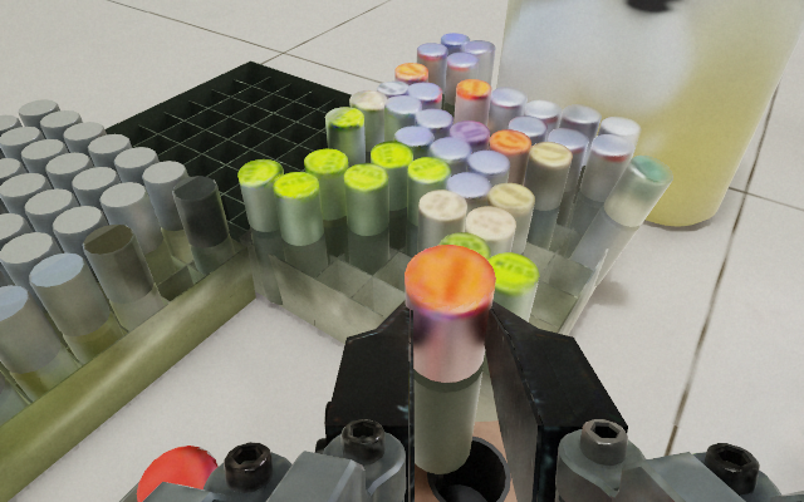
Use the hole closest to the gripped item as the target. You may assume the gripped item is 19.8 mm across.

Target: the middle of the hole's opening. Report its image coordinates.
(468, 473)
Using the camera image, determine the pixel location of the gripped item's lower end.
(438, 445)
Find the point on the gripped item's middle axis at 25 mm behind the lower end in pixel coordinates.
(441, 403)
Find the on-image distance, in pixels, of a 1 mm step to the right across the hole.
3.2
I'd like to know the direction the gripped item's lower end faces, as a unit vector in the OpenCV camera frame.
[0.01, 0.72, 0.69]
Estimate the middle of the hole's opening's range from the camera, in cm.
19.0 cm
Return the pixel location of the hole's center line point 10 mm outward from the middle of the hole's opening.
(471, 458)
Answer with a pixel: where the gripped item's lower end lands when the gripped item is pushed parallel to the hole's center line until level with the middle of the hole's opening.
(436, 460)
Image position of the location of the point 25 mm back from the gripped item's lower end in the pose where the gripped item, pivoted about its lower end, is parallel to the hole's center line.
(443, 400)
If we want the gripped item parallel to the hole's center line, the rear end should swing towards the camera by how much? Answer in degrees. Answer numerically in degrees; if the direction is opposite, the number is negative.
-2
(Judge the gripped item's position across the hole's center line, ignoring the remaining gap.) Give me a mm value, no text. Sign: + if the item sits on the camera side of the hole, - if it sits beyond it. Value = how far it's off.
-2
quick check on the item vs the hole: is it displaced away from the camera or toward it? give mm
away from the camera, 2 mm
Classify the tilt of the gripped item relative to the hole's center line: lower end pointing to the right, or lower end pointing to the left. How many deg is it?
right, 1°
